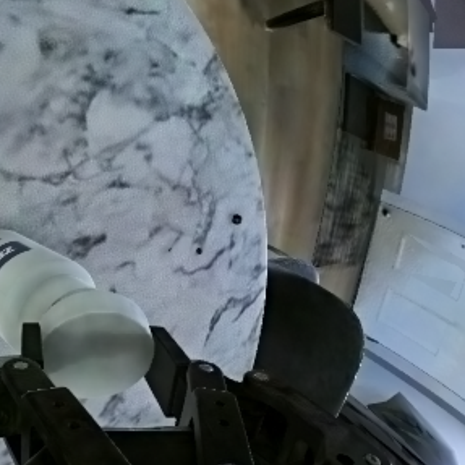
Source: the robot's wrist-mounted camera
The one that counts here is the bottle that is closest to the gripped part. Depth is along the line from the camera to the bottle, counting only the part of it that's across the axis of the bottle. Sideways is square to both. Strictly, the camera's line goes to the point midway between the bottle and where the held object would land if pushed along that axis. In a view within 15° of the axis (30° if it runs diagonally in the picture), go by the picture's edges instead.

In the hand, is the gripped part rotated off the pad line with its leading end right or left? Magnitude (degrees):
Right, 0.2°

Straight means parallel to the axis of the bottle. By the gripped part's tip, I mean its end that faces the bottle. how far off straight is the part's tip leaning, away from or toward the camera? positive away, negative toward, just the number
+10.8°

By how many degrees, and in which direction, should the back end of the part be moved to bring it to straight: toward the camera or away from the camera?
10.8°, away from the camera

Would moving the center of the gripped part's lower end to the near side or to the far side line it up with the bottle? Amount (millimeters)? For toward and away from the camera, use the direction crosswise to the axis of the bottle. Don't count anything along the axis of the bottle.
Far side, 3.7 mm

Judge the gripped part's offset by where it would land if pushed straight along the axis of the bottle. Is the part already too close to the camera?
Yes

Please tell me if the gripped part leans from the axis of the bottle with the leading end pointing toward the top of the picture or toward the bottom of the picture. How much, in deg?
Up, 26.5°

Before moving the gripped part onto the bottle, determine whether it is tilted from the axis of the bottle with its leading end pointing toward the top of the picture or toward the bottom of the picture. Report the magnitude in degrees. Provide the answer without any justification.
Up, 26.5°

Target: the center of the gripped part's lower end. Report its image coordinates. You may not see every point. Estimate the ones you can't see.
x=92, y=337

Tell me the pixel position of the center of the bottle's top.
x=77, y=331

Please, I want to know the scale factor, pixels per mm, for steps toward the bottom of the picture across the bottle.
2.3

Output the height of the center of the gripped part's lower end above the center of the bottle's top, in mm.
13.5 mm

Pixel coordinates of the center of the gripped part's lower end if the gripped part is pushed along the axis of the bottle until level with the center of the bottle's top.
x=75, y=324

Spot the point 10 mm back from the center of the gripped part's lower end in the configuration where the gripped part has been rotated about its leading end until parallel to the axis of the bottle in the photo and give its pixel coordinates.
x=106, y=348
